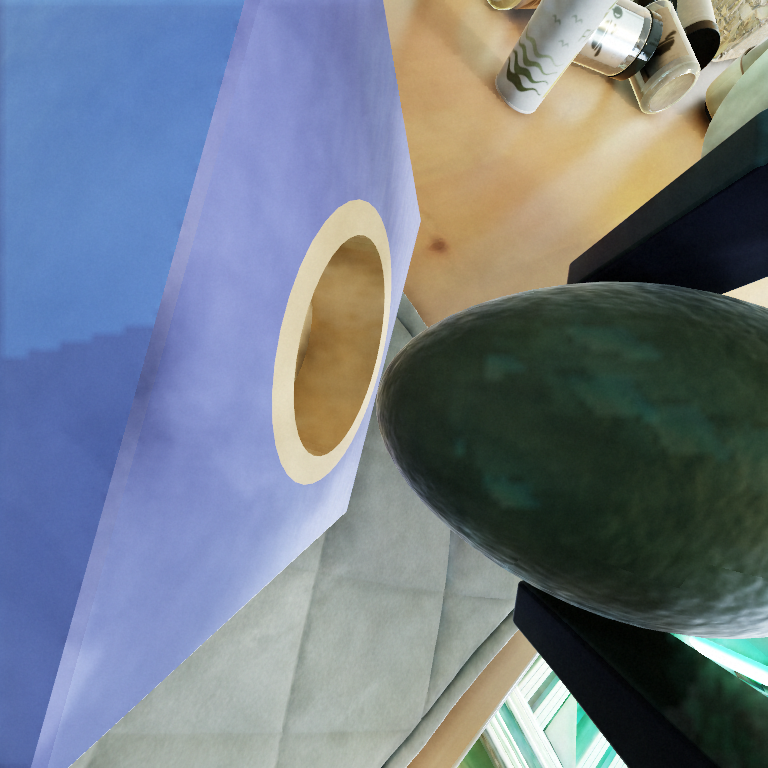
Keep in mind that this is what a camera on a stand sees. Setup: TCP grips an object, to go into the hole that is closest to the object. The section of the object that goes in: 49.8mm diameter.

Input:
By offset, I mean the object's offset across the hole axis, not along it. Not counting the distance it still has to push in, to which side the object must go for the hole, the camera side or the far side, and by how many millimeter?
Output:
To the far side, 3 mm.

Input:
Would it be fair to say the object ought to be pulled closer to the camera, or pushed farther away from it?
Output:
pushed

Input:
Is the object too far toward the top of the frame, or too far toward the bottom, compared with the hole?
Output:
Too far toward the bottom

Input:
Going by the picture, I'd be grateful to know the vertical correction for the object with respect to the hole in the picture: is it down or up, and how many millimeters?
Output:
Up, 7 mm

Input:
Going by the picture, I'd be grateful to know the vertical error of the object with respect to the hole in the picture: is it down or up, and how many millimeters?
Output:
Down, 7 mm
